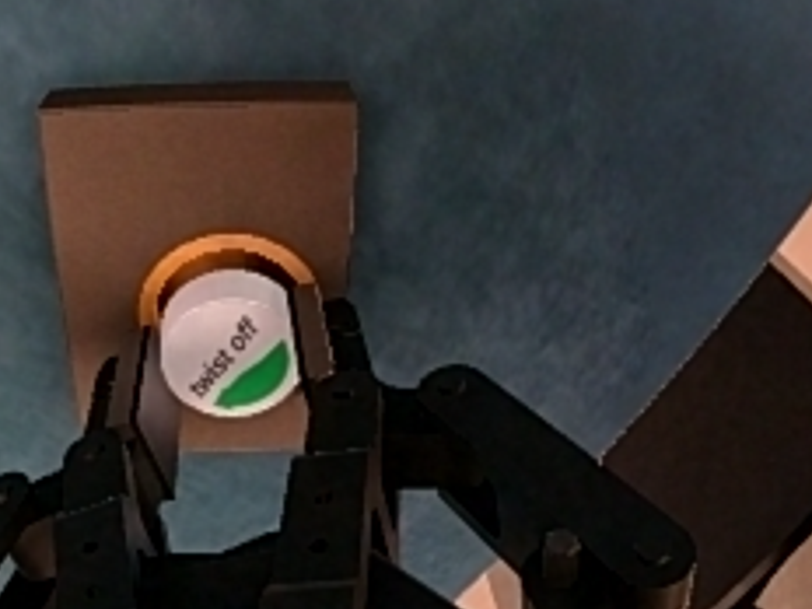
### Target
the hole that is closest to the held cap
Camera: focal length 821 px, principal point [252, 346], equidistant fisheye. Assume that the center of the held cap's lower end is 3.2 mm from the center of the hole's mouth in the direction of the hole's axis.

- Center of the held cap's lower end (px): [231, 331]
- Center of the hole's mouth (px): [230, 316]
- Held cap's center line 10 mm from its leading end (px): [232, 356]
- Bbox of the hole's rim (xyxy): [155, 249, 305, 378]
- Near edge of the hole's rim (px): [228, 249]
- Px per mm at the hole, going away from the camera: 3.6
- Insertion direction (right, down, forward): [-0.04, -0.56, 0.83]
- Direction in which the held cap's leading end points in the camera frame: [-0.03, -0.56, 0.83]
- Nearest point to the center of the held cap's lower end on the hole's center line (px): [230, 324]
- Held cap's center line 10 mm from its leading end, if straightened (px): [232, 355]
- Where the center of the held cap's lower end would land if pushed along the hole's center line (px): [231, 324]
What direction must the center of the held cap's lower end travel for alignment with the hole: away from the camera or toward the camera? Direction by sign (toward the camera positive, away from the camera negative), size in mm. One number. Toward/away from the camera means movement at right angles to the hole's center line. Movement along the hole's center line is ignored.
2.1
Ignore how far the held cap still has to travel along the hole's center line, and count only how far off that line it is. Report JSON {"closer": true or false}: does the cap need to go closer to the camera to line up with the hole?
{"closer": true}
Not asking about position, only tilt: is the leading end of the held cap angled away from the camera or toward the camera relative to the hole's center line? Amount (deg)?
0°
